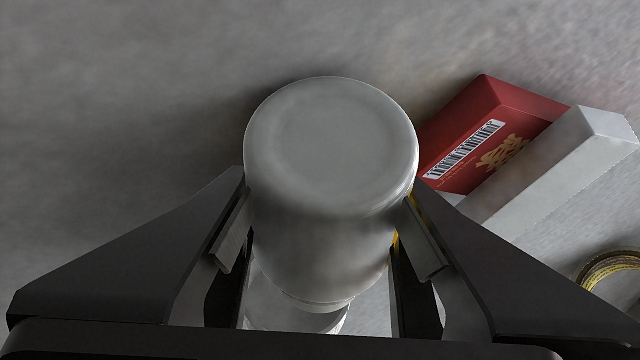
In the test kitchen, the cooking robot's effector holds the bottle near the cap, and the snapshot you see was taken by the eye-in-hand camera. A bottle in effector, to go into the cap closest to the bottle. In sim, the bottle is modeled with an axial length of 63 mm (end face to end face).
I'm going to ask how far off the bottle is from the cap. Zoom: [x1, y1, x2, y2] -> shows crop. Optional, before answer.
[170, 70, 460, 360]
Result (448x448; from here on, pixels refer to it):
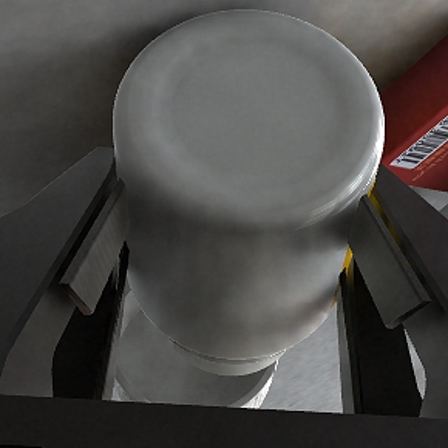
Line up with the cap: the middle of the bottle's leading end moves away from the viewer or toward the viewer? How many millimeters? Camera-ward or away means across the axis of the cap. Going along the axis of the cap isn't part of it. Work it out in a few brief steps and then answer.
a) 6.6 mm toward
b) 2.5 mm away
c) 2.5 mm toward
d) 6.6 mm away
Leading end at (230,311), cap at (193,335)
Gap along the axis ≈ 6.4 mm
Pushed straight in, it lands at (228,325)
Its miss has a component of 12.3 px away from the viewer
Scale that way ≈ 5.02 px/mm
Offset = 12.3 / 5.02 = 2.5 mm
Answer: c
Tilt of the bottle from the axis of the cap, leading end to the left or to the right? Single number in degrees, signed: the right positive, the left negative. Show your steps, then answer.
Leading end at (230,311)
50 mm back along its center line: (245,159)
If it were straight, that would be at (246,163)
The difference has a component of 1.7 px to the left
At about 7.1 px/mm, that's 1.7 / 7.1 = 0.2 mm
Its back end leans asin(0.2 / 50) = 0° that way
Answer: 0
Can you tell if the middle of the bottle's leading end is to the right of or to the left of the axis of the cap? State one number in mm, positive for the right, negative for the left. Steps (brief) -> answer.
Leading end at (230,311), cap at (193,335)
Gap along the axis ≈ 6.4 mm
Pushed straight in, it lands at (228,325)
Its miss has a component of 34.6 px to the right
Scale that way ≈ 5.4 px/mm
Offset = 34.6 / 5.4 = 6.4 mm
Answer: 6.4
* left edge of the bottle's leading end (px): (162,306)
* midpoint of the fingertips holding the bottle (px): (239,197)
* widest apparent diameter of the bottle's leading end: 137 px
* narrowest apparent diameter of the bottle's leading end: 124 px
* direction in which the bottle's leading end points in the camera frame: [-0.04, 0.54, 0.84]
